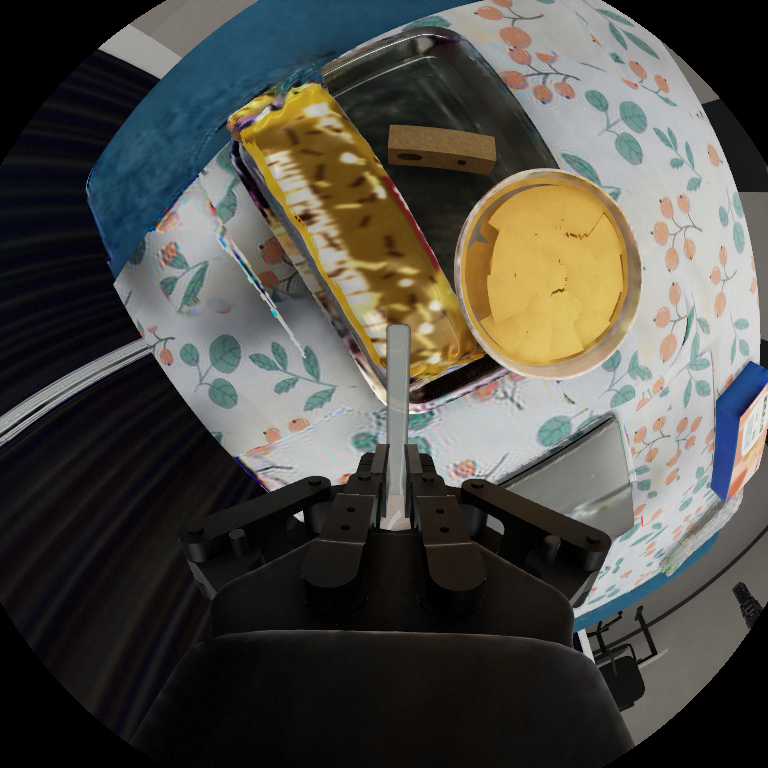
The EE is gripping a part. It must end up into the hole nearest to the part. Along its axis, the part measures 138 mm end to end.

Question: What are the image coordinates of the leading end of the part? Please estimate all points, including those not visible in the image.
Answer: (398, 323)
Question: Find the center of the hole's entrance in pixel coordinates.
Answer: (409, 156)
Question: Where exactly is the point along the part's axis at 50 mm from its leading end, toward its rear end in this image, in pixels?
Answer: (397, 425)
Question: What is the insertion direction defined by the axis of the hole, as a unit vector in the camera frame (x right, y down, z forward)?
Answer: [0.07, -0.99, -0.11]
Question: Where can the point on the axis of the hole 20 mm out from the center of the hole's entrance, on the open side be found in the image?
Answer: (407, 184)
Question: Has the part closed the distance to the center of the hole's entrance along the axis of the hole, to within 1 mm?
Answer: No
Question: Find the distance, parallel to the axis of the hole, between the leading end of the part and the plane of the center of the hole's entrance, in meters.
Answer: 0.1006 m
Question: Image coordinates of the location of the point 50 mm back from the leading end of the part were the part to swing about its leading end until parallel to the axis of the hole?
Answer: (391, 424)
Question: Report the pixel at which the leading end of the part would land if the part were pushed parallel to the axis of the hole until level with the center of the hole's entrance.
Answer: (409, 151)
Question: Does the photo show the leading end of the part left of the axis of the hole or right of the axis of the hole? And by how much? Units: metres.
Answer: 0.0000 m
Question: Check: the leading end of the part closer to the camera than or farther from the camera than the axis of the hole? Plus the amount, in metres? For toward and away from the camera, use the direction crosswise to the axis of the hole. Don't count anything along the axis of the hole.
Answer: Closer, 0.0055 m
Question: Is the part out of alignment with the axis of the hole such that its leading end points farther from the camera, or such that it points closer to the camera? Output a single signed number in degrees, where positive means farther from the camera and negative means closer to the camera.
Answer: 1
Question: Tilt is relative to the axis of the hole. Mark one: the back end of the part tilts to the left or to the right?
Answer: right
